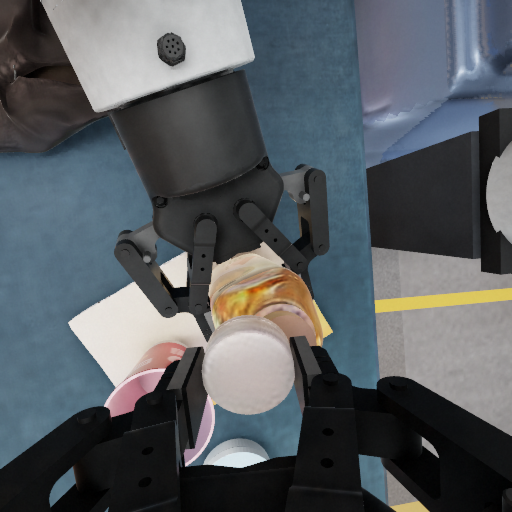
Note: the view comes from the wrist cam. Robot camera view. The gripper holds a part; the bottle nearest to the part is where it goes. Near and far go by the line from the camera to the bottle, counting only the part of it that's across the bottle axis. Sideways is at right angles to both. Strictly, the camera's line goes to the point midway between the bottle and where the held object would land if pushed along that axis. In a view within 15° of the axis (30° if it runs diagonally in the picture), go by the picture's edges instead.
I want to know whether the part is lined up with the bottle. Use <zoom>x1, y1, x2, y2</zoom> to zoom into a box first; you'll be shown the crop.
<zoom>80, 220, 360, 500</zoom>
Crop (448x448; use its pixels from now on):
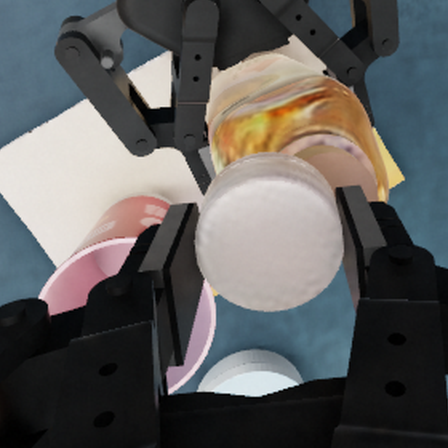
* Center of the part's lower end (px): (269, 214)
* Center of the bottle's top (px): (328, 205)
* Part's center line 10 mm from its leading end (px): (269, 233)
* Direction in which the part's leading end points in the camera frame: [-0.02, -0.23, 0.97]
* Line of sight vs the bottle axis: 24.5 degrees
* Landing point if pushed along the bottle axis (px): (267, 207)

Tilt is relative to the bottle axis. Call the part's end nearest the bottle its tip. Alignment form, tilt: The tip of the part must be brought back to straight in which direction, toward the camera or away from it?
The tip must be brought back 4.3° away from the camera.

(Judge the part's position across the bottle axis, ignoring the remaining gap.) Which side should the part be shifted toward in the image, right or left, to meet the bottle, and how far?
Right, 16.6 mm

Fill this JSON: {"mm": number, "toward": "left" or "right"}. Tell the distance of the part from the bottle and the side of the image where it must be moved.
{"mm": 16.6, "toward": "right"}

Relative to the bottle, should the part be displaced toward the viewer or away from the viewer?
Away from the viewer

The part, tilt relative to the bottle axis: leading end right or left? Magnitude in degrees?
Right, 10.5 degrees
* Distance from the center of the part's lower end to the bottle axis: 18.7 mm
